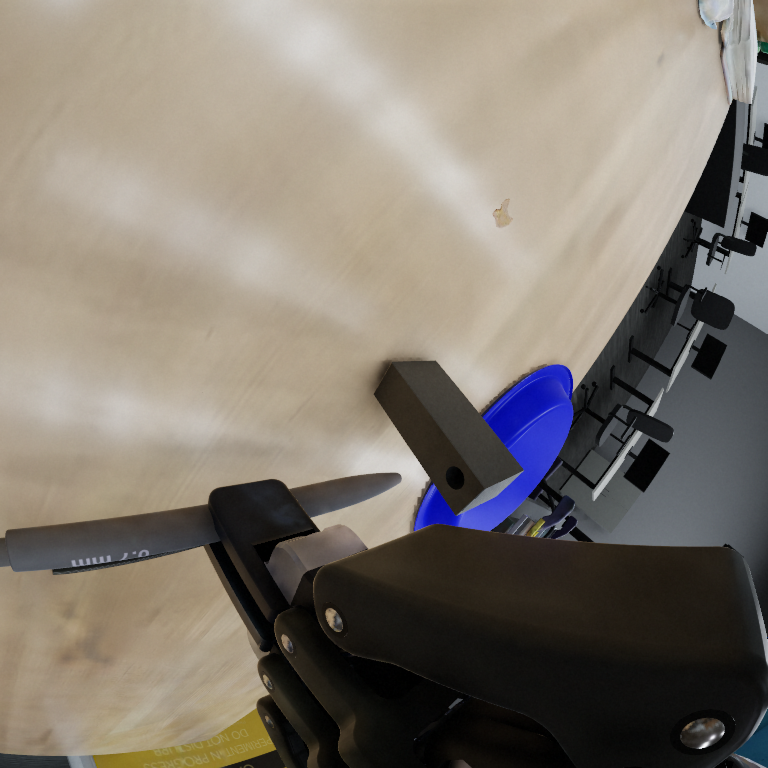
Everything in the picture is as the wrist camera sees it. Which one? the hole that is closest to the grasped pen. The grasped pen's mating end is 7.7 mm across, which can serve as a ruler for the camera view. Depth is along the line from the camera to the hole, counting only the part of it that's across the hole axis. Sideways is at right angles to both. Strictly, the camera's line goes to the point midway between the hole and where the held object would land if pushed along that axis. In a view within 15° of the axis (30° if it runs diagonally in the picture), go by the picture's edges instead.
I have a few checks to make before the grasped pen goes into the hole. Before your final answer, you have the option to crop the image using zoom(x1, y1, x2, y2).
zoom(310, 370, 490, 550)
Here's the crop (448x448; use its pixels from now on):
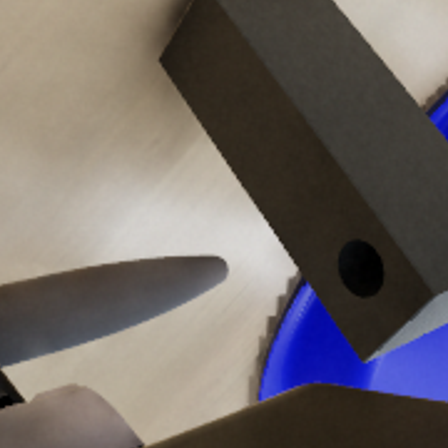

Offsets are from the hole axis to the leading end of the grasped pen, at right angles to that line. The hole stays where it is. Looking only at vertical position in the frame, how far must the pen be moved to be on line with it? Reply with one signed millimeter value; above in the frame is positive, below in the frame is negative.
-7 mm

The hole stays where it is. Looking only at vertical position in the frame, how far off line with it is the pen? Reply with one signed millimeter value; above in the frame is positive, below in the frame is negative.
+7 mm

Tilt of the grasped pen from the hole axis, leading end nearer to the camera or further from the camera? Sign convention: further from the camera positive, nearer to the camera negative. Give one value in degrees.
9.6

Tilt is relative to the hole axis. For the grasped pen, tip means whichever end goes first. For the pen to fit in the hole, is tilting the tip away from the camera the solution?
No

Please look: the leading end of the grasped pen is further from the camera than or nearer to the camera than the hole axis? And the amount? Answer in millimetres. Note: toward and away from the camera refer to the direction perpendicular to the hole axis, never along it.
Further, 7 mm

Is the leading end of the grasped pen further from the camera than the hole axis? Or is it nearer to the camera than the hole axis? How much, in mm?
Further, 7 mm

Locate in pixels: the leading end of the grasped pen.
(220, 268)

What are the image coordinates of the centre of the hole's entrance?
(360, 268)

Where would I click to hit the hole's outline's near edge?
(382, 261)

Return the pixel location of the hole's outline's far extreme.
(339, 275)

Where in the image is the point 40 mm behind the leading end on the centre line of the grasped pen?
(19, 323)

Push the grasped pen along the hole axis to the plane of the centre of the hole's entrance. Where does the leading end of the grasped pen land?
(316, 238)
